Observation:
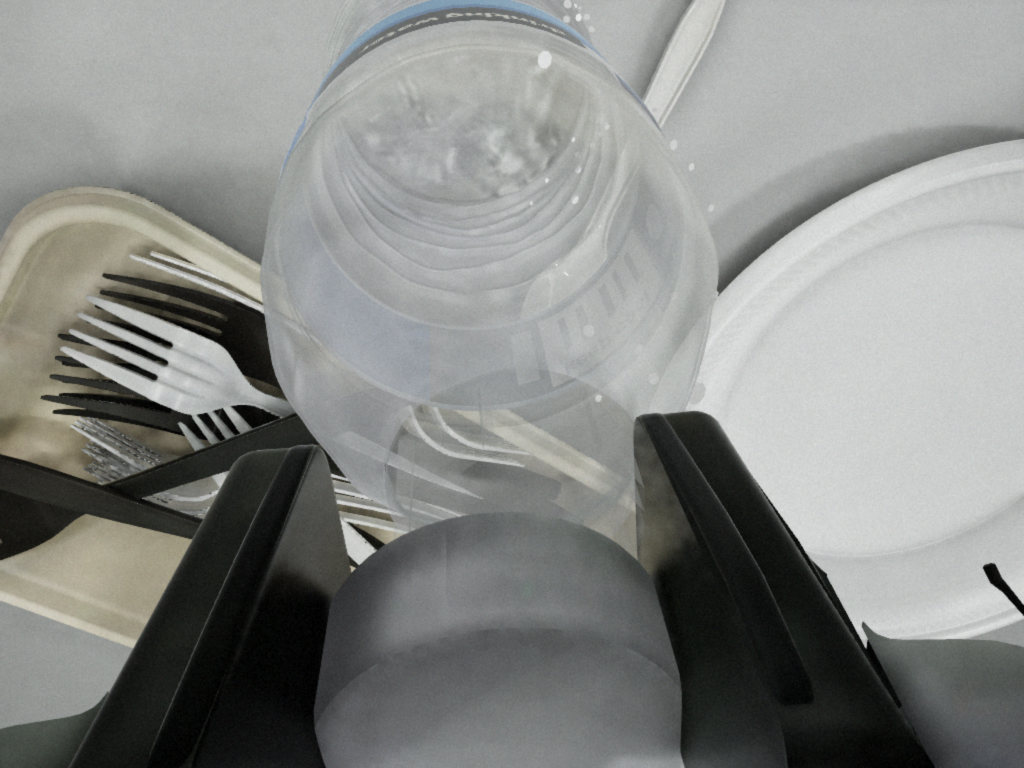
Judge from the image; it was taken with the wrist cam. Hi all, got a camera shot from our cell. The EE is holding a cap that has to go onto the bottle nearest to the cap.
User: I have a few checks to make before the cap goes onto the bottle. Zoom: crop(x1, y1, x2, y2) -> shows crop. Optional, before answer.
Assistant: crop(280, 148, 900, 768)
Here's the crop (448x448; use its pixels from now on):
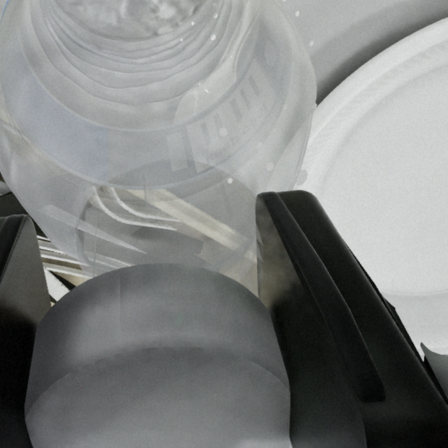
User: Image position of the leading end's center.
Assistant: (155, 349)
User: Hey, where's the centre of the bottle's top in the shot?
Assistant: (175, 288)
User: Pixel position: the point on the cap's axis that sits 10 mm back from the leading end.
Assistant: (160, 424)
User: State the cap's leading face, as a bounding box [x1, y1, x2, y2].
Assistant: [32, 258, 274, 422]
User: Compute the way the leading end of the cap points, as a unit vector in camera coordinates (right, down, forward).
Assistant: [-0.08, -0.55, 0.83]
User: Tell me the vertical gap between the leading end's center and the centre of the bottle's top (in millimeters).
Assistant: 2.6
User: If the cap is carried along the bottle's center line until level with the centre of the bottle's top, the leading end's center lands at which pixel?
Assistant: (153, 333)
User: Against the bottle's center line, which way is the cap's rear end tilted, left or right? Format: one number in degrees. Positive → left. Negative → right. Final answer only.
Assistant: 0
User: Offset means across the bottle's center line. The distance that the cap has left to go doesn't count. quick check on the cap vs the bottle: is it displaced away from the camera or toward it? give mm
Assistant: away from the camera, 7.3 mm
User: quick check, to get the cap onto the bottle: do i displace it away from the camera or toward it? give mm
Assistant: toward the camera, 7.3 mm
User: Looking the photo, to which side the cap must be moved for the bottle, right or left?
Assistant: Right
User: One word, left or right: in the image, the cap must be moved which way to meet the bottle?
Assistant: right
